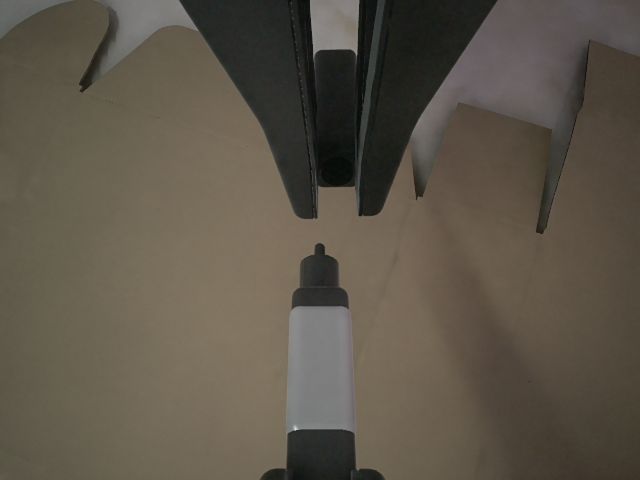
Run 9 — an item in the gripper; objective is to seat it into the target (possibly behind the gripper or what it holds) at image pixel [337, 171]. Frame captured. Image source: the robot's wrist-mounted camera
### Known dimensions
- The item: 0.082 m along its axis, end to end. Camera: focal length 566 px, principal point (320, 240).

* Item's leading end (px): (319, 244)
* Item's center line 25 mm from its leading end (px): (320, 332)
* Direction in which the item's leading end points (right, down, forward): [-0.01, -0.77, 0.64]
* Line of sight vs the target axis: 50°
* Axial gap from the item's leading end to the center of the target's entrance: 20 mm
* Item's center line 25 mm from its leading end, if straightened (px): (319, 338)
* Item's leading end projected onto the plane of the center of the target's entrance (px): (319, 180)
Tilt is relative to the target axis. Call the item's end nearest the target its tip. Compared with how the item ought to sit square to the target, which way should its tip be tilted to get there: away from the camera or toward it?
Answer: Toward it
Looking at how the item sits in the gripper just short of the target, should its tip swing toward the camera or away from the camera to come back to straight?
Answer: Its tip should swing 7° toward the camera.
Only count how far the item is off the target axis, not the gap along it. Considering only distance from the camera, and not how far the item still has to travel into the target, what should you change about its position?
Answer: Move it closer to the camera
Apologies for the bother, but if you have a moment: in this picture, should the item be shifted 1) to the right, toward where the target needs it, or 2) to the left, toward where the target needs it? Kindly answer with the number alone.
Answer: 1
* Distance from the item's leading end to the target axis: 6 mm
